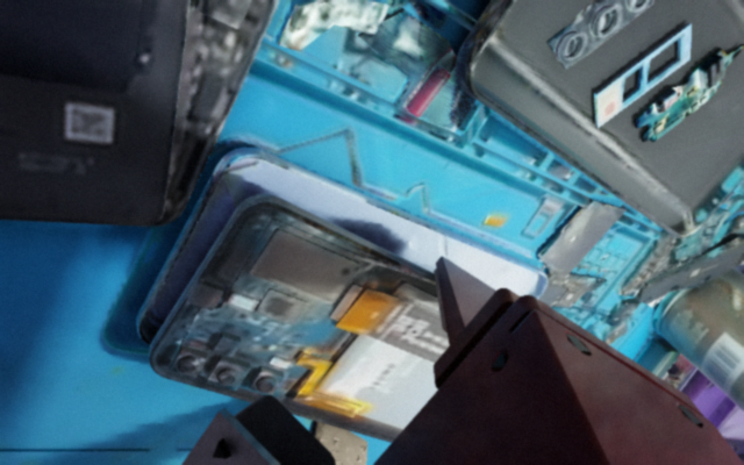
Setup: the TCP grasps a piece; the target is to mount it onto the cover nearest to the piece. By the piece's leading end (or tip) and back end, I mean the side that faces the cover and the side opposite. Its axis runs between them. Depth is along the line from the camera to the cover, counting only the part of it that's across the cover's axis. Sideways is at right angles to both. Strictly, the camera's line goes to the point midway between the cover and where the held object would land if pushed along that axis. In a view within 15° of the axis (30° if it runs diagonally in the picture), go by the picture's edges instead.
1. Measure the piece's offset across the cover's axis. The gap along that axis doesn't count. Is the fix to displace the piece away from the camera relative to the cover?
No

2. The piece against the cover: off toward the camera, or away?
away

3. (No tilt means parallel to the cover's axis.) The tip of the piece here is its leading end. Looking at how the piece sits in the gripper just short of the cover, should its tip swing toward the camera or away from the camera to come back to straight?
Its tip should swing 7.5° toward the camera.

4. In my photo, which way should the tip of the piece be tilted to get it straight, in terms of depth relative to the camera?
Toward the camera

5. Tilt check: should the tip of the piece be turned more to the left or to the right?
left

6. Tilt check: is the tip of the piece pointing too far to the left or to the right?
right

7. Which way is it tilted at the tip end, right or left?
right

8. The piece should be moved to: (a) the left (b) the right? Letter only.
b
